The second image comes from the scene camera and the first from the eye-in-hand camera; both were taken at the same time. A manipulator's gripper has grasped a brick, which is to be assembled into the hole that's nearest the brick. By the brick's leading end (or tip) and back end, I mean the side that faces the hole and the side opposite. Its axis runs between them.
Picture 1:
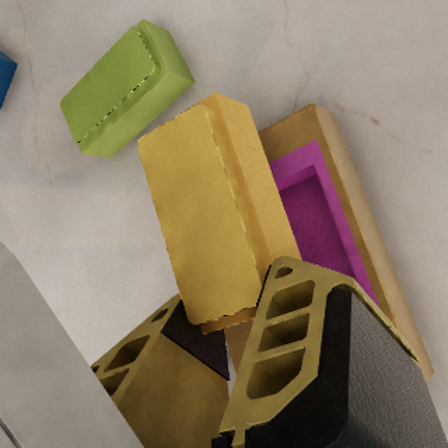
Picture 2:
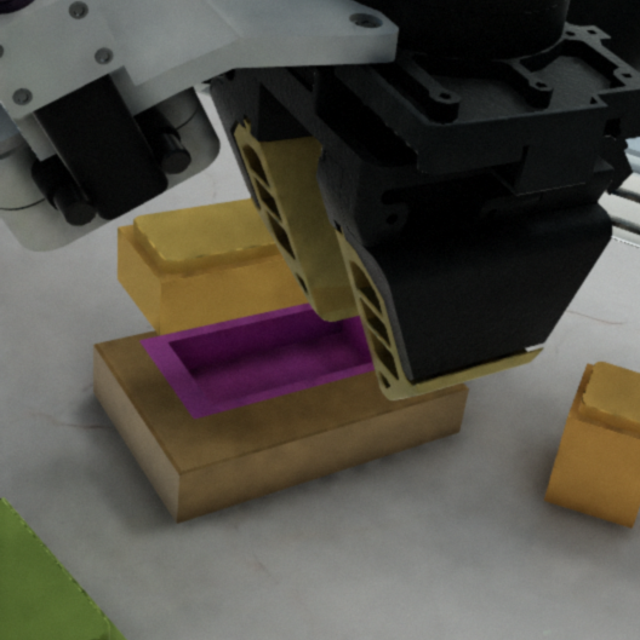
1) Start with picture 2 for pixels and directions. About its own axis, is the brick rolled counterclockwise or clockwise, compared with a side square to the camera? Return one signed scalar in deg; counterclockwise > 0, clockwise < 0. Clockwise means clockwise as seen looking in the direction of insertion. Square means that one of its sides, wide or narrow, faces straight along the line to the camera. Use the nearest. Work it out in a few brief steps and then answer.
Across its leading end, its midline runs from (137, 307) to (327, 268)
Square to the camera, that would run from (130, 279) to (340, 294)
So it's rolled about 27° counterclockwise
Answer: 27

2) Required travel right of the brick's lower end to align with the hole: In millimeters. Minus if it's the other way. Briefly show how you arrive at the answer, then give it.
Leading end at (237, 286), hole at (284, 349)
Gap along the axis ≈ 32.0 mm
Pushed straight in, it lands at (231, 364)
Its miss has a component of 51.0 px left
Scale that way ≈ 3.09 px/mm
Offset = 51.0 / 3.09 = 16.5 mm
Answer: 16.5

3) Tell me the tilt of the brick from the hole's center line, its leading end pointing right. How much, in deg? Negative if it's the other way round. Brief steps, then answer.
Leading end at (237, 286)
20 mm back along its center line: (241, 233)
If it were straight, that would be at (241, 234)
The difference has a component of 0.4 px left
At about 3.39 px/mm, that's 0.4 / 3.39 = 0.1 mm
Its back end leans asin(0.1 / 20) = 0° that way
Answer: 0

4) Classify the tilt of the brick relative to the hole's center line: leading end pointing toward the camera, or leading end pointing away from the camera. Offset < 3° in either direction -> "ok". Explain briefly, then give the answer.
If it were straight, the brick would be seen about 55° from end-on
It's seen about 56° from end-on
Its back end leans 56 - 55 = 1° away from the camera, so its leading end points toward the camera
Answer: ok

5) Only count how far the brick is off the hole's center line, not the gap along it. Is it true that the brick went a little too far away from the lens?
No

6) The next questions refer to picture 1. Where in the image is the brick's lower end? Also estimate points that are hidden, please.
(238, 216)

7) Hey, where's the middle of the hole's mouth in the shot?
(303, 267)

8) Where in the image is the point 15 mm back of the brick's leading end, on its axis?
(212, 215)

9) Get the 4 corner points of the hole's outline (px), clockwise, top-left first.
(237, 200), (313, 163), (381, 346), (292, 369)

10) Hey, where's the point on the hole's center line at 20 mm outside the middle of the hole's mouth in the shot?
(277, 271)

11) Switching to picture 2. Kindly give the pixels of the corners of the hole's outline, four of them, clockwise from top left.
(167, 342), (346, 301), (394, 356), (212, 404)

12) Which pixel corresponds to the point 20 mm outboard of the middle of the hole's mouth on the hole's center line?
(289, 302)

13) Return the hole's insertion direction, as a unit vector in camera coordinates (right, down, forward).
[-0.24, 0.80, 0.55]

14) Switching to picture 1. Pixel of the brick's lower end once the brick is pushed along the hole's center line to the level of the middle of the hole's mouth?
(283, 218)

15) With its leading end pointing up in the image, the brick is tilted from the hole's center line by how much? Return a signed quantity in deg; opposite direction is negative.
0
